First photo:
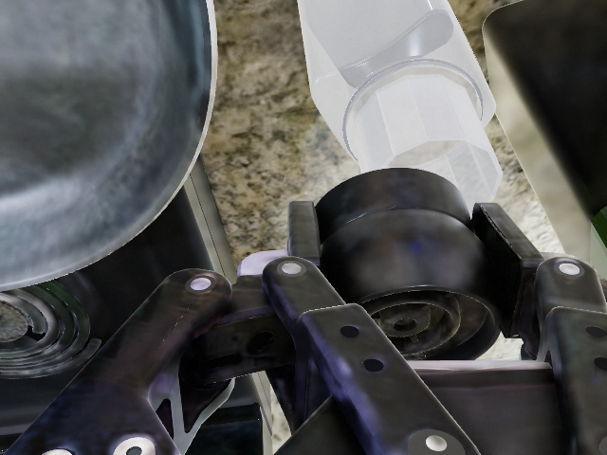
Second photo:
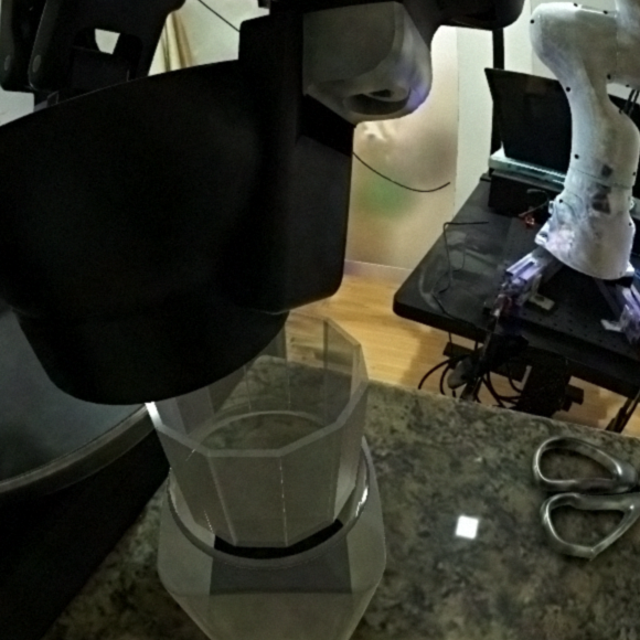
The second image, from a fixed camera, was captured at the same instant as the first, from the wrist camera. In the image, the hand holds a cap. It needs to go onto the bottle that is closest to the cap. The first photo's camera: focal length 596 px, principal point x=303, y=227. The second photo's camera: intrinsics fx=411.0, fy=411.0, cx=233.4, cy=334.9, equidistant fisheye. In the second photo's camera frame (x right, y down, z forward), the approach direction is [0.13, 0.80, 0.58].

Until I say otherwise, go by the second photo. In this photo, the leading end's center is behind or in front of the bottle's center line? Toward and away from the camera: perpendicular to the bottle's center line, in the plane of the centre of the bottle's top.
behind

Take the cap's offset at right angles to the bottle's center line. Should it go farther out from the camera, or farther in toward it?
Farther in toward the camera, 9 mm.

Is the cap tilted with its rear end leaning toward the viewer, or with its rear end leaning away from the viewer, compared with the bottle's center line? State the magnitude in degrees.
toward, 1 degree

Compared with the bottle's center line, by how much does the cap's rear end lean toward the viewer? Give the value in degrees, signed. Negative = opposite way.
1

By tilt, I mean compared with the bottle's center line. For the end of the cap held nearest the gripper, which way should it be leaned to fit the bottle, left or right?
right
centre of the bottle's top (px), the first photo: x=433, y=188
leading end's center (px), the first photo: x=386, y=224
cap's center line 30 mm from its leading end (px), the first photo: x=402, y=309
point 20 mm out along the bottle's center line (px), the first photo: x=449, y=236
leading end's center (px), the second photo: x=162, y=310
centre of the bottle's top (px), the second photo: x=252, y=366
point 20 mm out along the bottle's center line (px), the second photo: x=238, y=266
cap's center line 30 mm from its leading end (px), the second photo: x=112, y=150
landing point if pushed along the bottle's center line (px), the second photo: x=173, y=354
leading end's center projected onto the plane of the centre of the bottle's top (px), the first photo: x=381, y=200

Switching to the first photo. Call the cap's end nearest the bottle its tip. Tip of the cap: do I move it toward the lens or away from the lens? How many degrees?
Away from the lens, 2°

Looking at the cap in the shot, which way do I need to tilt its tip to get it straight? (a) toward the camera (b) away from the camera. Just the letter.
b
